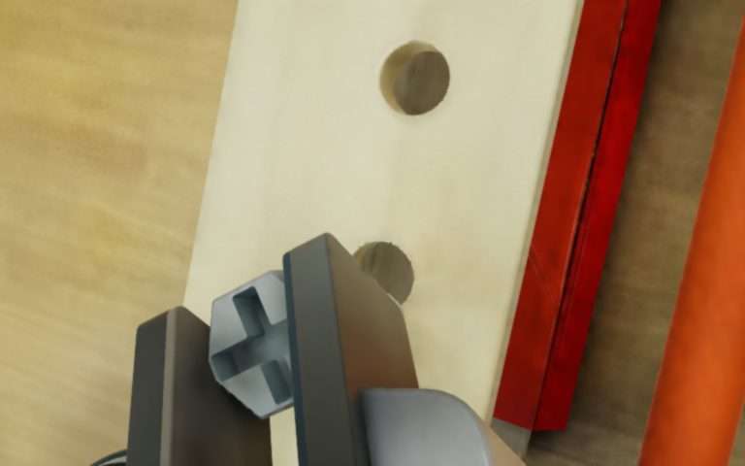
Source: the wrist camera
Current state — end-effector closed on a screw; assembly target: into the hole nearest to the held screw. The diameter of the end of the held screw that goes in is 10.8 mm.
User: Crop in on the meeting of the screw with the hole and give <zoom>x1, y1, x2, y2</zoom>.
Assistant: <zoom>300, 170, 550, 420</zoom>
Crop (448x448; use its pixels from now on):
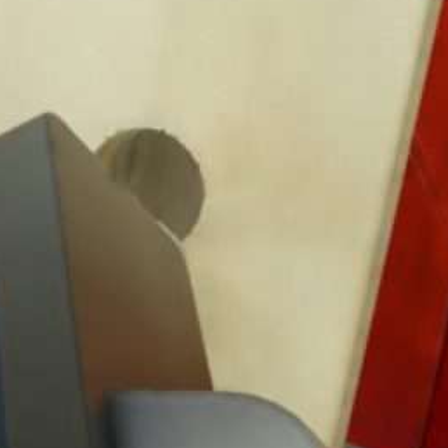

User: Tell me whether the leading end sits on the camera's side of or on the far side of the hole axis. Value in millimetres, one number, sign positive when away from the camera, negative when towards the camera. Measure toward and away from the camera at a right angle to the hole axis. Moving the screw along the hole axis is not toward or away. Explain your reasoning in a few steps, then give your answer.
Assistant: Leading end at (156, 262), hole at (141, 191)
Gap along the axis ≈ 7.7 mm
Pushed straight in, it lands at (177, 253)
Its miss has a component of 15.2 px towards the camera
Scale that way ≈ 8.44 px/mm
Offset = 15.2 / 8.44 = 1.8 mm
=> -1.8

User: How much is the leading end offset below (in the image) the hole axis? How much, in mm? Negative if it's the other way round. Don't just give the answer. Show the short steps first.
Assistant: Leading end at (156, 262), hole at (141, 191)
Gap along the axis ≈ 7.7 mm
Pushed straight in, it lands at (177, 253)
Its miss has a component of 70.3 px down in the image
Scale that way ≈ 8.93 px/mm
Offset = 70.3 / 8.93 = 7.9 mm
=> 7.9

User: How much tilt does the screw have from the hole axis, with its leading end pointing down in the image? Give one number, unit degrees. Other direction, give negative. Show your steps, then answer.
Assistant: Leading end at (156, 262)
10 mm back along its center line: (125, 269)
If it were straight, that would be at (126, 274)
The difference has a component of 5.1 px up in the image
At about 10.02 px/mm, that's 5.1 / 10.02 = 0.5 mm
Its tail end leans asin(0.5 / 10) = 3° that way, so its leading end points down in the image
=> 3

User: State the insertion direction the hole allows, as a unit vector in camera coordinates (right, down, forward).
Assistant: [0.32, -0.03, 0.95]

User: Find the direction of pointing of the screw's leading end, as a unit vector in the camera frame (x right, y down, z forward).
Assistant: [0.33, 0.03, 0.94]

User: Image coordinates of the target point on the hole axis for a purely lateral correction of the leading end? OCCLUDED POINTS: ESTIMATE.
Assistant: (119, 197)
